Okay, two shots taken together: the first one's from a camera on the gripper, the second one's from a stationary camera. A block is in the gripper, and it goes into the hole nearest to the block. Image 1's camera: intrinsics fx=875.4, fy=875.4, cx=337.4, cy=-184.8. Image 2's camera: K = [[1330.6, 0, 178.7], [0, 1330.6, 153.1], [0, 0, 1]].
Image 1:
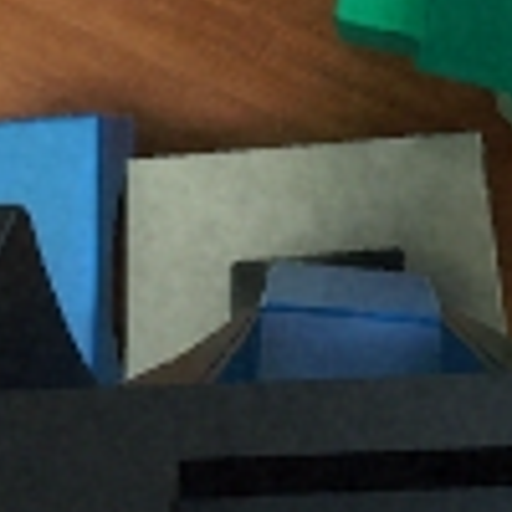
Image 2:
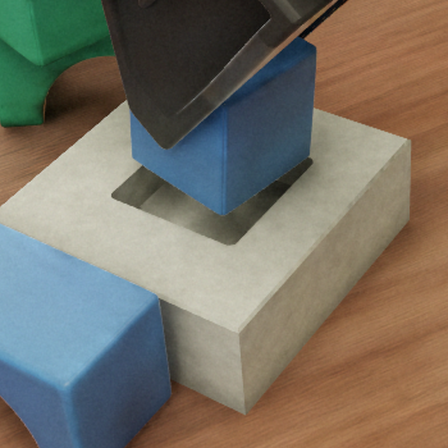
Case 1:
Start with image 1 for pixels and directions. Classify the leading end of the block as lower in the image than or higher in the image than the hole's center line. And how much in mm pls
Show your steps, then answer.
Leading end at (343, 354), hole at (322, 354)
Gap along the axis ≈ 3.0 mm
Pushed straight in, it lands at (343, 350)
Its miss has a component of 3.7 px toward the top of the picture
Scale that way ≈ 6.37 px/mm
Offset = 3.7 / 6.37 = 0.6 mm
Answer: 0.6 mm higher

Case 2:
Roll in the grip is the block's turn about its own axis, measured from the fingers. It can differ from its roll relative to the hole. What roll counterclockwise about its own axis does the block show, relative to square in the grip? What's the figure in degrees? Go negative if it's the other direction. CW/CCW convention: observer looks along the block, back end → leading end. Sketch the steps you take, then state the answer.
Across its leading end, its midline runs from (262, 347) to (424, 361)
Square in the fingers, that would run from (262, 357) to (424, 351)
So it's rolled about 6° clockwise
Answer: -6

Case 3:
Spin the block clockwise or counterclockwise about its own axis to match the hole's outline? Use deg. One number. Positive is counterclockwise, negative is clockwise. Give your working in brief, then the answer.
Across its leading end, its midline runs from (262, 347) to (424, 361)
Matched to the hole, that would run from (262, 362) to (424, 347)
So it's rolled about 9° clockwise
Answer: 9

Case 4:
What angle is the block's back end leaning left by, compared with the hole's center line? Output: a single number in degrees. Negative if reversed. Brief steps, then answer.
Leading end at (343, 354)
10 mm back along its center line: (344, 374)
If it were straight, that would be at (343, 368)
The difference has a component of 1.6 px right
At about 6.0 px/mm, that's 1.6 / 6.0 = 0.3 mm
Its back end leans asin(0.3 / 10) = 2° that way, so its leading end points left
Answer: -2

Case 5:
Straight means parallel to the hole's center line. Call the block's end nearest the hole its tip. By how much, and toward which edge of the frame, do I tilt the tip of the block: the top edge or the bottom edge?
5° toward the bottom edge

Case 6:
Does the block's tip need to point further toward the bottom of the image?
Yes

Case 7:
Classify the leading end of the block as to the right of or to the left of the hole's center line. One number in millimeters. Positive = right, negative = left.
3.9

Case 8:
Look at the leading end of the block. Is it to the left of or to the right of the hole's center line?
right

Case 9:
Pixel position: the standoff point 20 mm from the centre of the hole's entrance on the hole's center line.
(318, 383)

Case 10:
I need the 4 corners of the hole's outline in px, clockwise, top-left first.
(228, 261), (404, 246), (423, 454), (234, 470)

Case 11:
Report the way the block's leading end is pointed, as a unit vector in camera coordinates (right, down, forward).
[-0.01, 0.27, 0.96]

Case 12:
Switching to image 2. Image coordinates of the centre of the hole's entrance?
(212, 178)

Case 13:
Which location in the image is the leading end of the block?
(220, 157)

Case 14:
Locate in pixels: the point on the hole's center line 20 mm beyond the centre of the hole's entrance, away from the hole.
(205, 104)

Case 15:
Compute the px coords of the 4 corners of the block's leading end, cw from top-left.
(128, 158), (218, 101), (313, 156), (222, 220)

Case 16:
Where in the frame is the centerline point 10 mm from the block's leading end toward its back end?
(221, 121)

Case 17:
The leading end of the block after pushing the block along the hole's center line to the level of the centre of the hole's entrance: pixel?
(221, 168)

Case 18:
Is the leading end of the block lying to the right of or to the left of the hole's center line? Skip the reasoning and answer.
right

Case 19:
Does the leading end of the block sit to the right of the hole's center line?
yes
